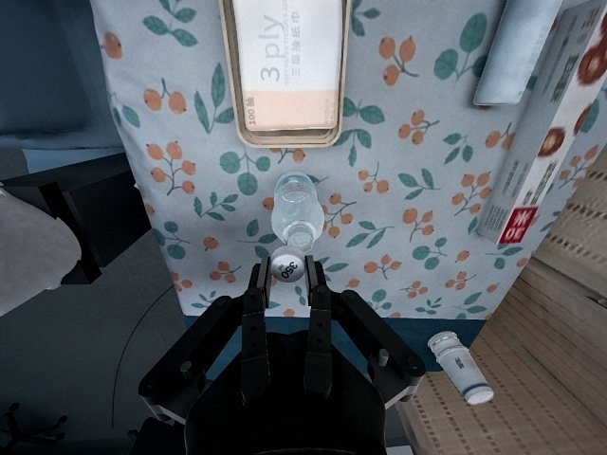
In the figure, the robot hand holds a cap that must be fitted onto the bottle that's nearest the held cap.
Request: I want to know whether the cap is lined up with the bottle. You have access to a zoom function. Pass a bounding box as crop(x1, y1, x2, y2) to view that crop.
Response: crop(240, 210, 340, 310)
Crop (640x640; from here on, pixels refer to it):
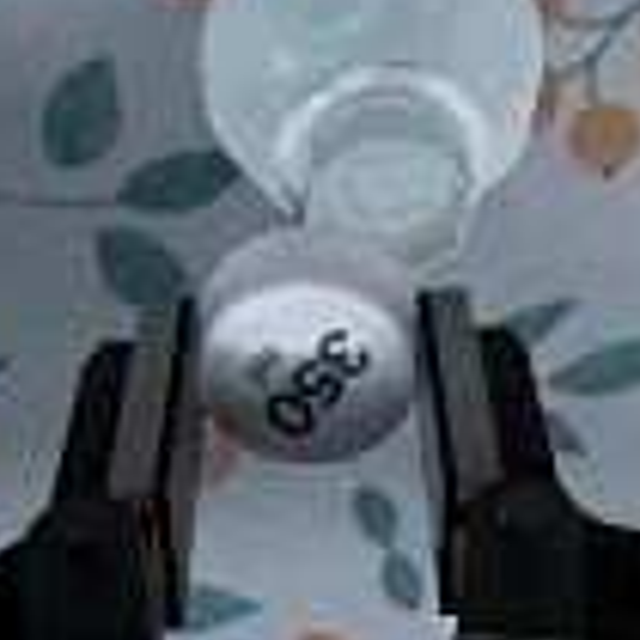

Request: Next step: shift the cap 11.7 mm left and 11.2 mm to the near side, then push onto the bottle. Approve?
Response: No. That move goes the wrong way. Tilt the cap's rear end 3° right, pivoting on its leading end. Shift the cap 11.7 mm right and 11.2 mm to the near side. Then push it straight on.

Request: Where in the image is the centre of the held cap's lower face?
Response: [311, 315]

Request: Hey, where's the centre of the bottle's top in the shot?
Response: [389, 212]

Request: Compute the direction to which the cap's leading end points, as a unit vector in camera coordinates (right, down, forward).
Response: [-0.01, -0.46, 0.89]

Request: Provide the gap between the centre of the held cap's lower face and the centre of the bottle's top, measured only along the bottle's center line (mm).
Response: 7.5 mm

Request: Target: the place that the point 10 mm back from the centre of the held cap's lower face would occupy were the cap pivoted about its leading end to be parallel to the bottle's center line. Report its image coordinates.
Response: [312, 360]

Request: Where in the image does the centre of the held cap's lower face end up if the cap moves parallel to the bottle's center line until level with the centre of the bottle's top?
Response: [311, 284]
